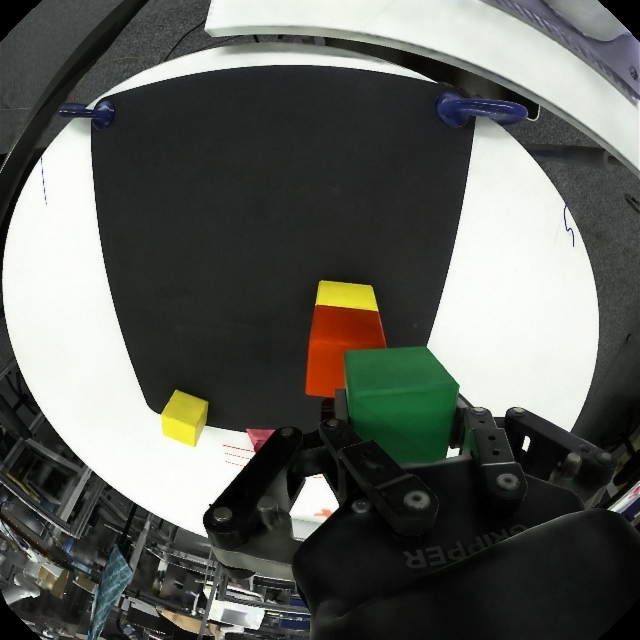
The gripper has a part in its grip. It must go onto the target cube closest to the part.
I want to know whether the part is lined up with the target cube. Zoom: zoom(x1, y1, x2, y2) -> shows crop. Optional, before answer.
zoom(240, 230, 500, 490)
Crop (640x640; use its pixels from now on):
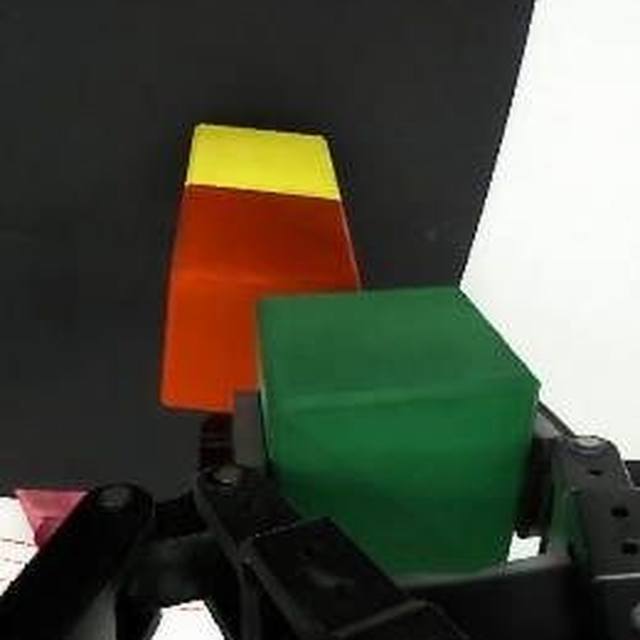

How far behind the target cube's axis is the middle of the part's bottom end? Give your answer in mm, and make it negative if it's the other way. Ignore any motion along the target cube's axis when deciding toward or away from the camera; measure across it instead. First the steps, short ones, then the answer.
Leading end at [358, 382], target cube at [255, 354]
Gap along the axis ≈ 20.0 mm
Pushed straight on, it lands at [349, 331]
Its miss has a component of 13.7 px toward the viewer
Scale that way ≈ 2.85 px/mm
Offset = 13.7 / 2.85 = 4.8 mm
So: -4.8

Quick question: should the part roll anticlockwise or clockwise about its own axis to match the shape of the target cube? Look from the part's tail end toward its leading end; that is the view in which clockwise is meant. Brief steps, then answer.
Across its leading end, its midline runs from [258, 388] to [453, 374]
Matched to the target cube, that would run from [259, 375] to [451, 387]
So it's rolled about 9° anticlockwise
So: clockwise

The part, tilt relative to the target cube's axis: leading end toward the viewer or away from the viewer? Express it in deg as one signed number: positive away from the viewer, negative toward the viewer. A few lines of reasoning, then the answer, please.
Leading end at [358, 382]
30 mm back along its center line: [383, 450]
If it were straight, that would be at [373, 476]
The difference has a component of 21.6 px toward the viewer
At about 3.03 px/mm, that's 21.6 / 3.03 = 7.1 mm
Its tail end leans asin(7.1 / 30) = 14° that way, so its leading end points away from the viewer
So: 14

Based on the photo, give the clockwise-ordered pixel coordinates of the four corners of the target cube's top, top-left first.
[172, 272], [361, 291], [325, 423], [161, 408]

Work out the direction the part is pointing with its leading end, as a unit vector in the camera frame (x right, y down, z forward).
[0.02, -0.27, 0.96]

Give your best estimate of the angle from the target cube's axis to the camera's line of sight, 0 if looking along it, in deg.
40 degrees

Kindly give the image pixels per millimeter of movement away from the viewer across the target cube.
2.8
